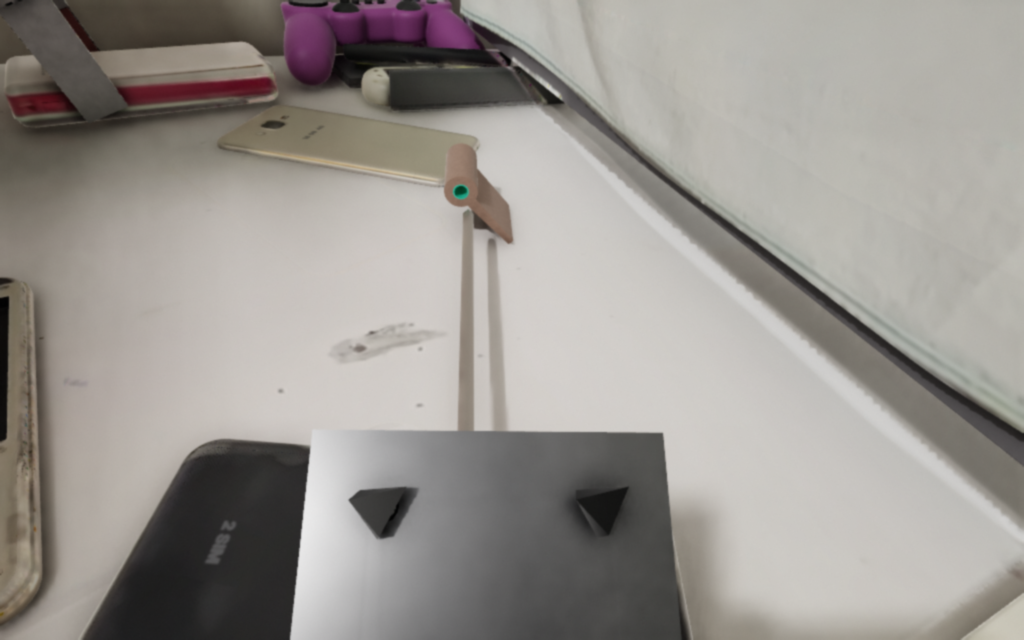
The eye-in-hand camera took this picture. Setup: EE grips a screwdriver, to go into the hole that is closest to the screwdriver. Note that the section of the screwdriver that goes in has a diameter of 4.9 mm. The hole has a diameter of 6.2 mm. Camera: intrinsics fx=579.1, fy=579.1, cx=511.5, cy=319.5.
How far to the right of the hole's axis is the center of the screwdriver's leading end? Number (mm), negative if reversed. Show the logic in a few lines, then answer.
Leading end at [468, 209], hole at [460, 191]
Gap along the axis ≈ 10.0 mm
Pushed straight in, it lands at [468, 199]
Its miss has a component of 7.2 px to the right
Scale that way ≈ 2.12 px/mm
Offset = 7.2 / 2.12 = 3.4 mm
=> +3.4
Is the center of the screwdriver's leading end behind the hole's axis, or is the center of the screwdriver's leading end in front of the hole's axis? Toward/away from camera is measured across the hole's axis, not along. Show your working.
Leading end at [468, 209], hole at [460, 191]
Gap along the axis ≈ 10.0 mm
Pushed straight in, it lands at [468, 199]
Its miss has a component of 7.4 px away from the viewer
Scale that way ≈ 1.92 px/mm
Offset = 7.4 / 1.92 = 3.9 mm
=> behind
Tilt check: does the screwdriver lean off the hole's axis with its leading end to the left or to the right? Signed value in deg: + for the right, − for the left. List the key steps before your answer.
Leading end at [468, 209]
50 mm back along its center line: [467, 270]
If it were straight, that would be at [468, 270]
The difference has a component of 0.9 px to the left
At about 2.53 px/mm, that's 0.9 / 2.53 = 0.4 mm
Its rear end leans asin(0.4 / 50) = 0° that way
=> 0
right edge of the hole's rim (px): [467, 192]
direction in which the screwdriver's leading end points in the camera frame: [-0.05, -0.63, 0.77]
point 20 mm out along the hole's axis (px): [460, 212]
